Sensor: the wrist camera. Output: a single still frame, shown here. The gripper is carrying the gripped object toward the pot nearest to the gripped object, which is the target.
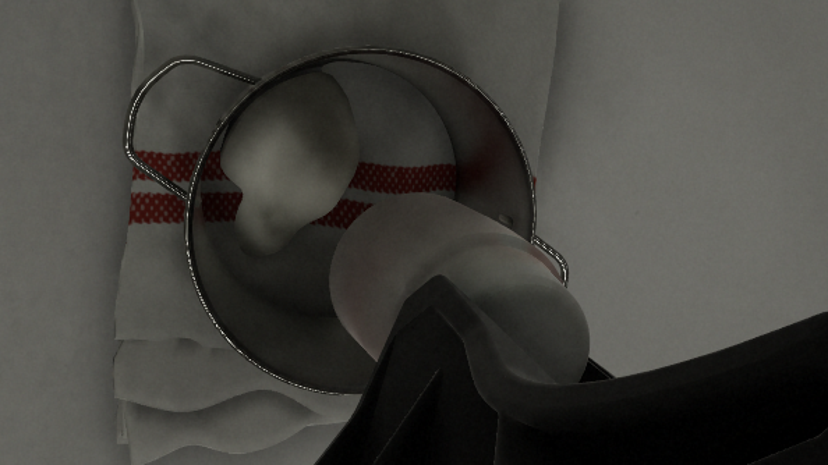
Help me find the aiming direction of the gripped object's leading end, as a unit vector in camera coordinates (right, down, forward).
[-0.28, -0.15, 0.95]
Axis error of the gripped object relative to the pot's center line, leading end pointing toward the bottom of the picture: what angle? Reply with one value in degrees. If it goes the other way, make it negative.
-2
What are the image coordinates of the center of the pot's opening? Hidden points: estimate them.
(370, 225)
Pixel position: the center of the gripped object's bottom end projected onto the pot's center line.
(375, 230)
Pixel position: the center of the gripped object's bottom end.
(414, 275)
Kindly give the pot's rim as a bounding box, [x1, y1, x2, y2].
[193, 53, 528, 390]
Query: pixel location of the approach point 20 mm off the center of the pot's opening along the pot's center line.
(387, 241)
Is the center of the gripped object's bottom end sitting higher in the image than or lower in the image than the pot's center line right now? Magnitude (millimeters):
lower, 12.9 mm
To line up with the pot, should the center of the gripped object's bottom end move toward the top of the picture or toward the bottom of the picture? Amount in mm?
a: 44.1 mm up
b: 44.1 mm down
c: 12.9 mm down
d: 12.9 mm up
d
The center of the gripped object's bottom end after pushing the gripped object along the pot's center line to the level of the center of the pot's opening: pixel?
(408, 270)
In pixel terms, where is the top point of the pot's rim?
(368, 52)
